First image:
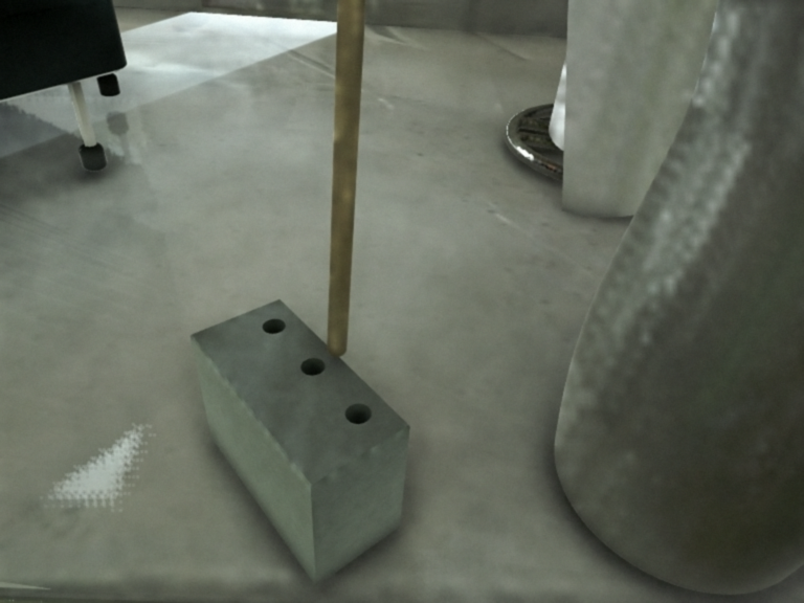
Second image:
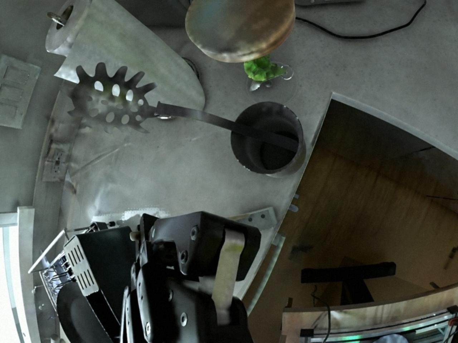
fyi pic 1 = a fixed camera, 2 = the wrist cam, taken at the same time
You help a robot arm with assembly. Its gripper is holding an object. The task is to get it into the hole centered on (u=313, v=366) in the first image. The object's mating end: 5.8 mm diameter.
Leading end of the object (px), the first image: (336, 352)
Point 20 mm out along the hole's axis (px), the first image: (310, 311)
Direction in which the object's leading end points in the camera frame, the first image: [-0.09, 0.84, 0.53]
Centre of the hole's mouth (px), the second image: (250, 219)
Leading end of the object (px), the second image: (248, 214)
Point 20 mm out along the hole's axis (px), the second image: (246, 221)
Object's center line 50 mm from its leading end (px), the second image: (236, 217)
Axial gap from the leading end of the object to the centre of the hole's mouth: 0.6 mm
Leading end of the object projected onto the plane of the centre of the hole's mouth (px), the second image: (248, 214)
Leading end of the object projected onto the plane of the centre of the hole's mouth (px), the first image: (336, 354)
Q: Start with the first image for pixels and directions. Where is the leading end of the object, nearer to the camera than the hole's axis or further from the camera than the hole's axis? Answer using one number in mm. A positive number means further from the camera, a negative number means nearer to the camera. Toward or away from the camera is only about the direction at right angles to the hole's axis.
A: 4.7
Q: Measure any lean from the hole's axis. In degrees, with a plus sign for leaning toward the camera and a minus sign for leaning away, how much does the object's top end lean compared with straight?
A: -5°
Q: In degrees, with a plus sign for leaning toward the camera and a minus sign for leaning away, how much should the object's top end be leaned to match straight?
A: +5°
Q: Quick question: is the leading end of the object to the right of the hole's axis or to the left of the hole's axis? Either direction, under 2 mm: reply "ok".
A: Right
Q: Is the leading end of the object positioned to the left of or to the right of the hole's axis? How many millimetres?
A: Right, 6.8 mm
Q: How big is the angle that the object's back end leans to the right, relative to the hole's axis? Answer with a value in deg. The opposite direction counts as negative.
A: 3
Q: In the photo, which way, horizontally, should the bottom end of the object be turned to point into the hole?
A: Right
